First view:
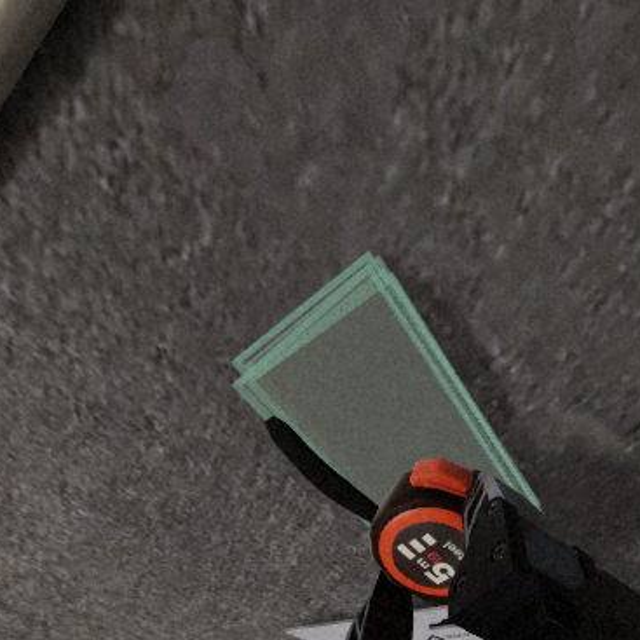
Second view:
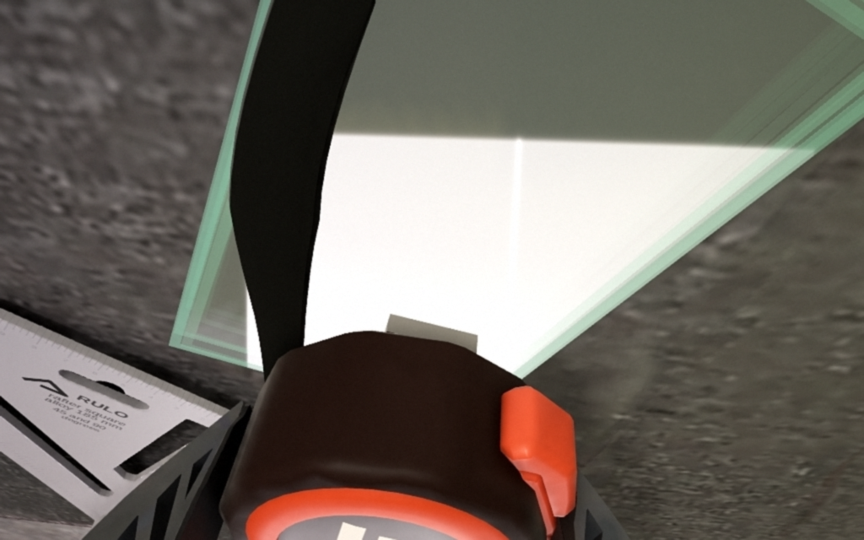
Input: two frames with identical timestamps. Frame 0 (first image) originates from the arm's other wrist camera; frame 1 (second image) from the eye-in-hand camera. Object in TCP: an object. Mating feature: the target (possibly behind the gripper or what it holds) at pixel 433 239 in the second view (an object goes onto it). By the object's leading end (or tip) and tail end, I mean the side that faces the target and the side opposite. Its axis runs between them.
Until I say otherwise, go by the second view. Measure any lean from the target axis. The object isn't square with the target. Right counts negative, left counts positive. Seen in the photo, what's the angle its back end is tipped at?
2°
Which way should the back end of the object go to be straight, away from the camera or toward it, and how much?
Away from the camera, 7 degrees.
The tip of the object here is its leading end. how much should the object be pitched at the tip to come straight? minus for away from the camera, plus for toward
+7°
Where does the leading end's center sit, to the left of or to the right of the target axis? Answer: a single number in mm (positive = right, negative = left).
-13.0
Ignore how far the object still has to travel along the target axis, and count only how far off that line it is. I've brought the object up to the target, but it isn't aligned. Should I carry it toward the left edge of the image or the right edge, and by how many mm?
The right edge, 13.0 mm
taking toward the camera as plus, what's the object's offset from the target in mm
-4.2 mm
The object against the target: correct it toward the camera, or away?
toward the camera
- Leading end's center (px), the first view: (386,492)
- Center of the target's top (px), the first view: (397,458)
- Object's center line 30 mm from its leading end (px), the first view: (370,526)
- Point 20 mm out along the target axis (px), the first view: (393,479)
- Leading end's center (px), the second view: (356,294)
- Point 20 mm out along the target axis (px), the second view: (422,322)
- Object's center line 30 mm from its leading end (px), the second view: (320,431)
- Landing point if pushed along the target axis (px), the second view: (367,242)
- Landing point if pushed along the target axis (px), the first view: (389,478)
